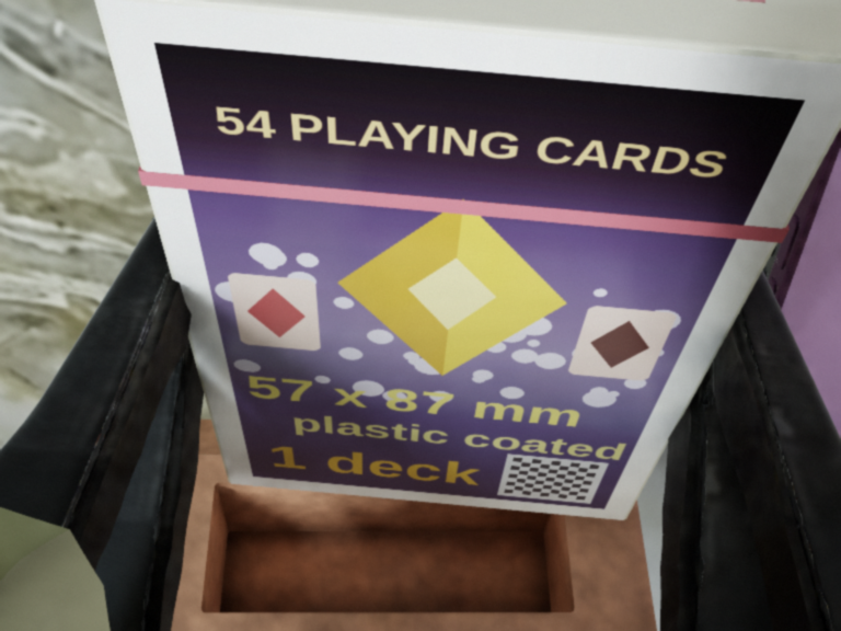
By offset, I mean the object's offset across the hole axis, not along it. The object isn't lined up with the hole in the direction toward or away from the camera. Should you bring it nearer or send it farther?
Nearer

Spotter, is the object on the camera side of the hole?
No

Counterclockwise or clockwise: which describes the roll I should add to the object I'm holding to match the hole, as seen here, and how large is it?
Counterclockwise, 6°.

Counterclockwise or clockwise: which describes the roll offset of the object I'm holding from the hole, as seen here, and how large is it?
Clockwise, 6°.

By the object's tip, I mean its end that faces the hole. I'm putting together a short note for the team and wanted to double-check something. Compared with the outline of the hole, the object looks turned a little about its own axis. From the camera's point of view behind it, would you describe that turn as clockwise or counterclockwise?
Clockwise

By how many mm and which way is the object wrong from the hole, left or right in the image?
5.5 mm right

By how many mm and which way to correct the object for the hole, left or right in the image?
5.5 mm left
